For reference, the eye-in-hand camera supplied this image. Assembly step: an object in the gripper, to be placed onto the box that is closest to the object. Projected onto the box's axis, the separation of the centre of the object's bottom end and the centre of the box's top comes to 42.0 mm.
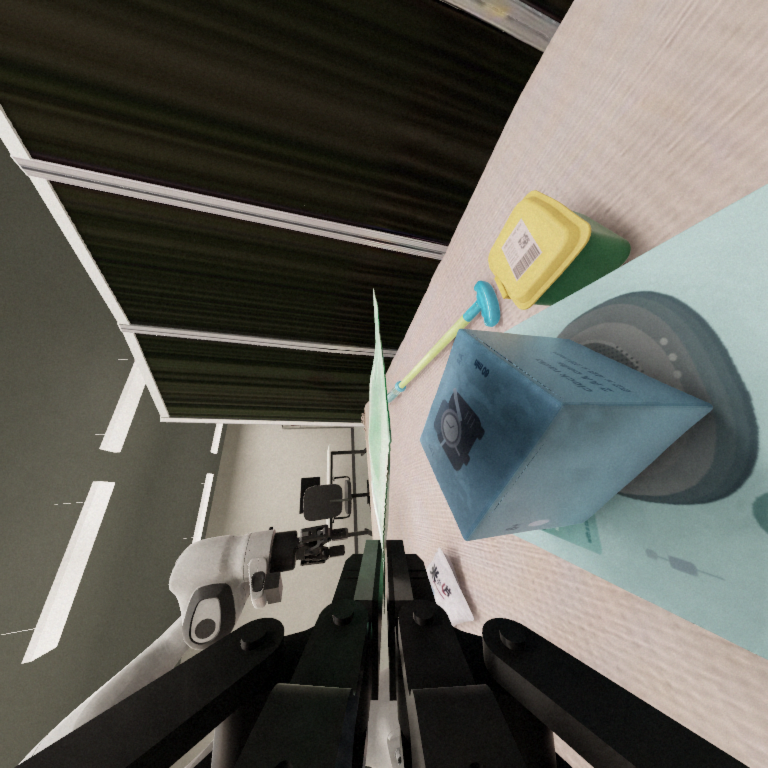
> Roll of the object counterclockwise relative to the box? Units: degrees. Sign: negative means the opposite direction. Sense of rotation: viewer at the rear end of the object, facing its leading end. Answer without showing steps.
-1
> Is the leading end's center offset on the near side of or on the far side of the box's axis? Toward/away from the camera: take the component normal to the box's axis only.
Near side
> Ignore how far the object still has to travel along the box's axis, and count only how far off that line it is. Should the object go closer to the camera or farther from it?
Farther
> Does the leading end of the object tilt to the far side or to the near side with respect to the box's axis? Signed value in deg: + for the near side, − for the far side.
14
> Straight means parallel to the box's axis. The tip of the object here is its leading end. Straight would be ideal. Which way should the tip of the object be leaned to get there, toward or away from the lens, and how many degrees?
Away from the lens, 14°
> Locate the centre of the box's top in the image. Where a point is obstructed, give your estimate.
[460, 430]
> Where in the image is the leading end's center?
[386, 439]
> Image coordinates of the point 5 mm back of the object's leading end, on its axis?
[374, 440]
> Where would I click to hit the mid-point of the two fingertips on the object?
[384, 575]
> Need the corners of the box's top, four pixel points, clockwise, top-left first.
[457, 326], [562, 406], [463, 543], [418, 440]
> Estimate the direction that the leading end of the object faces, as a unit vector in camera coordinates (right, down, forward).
[1.00, -0.02, 0.04]
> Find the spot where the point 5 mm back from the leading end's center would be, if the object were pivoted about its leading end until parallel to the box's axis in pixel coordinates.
[375, 440]
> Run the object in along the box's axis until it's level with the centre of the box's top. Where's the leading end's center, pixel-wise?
[470, 436]
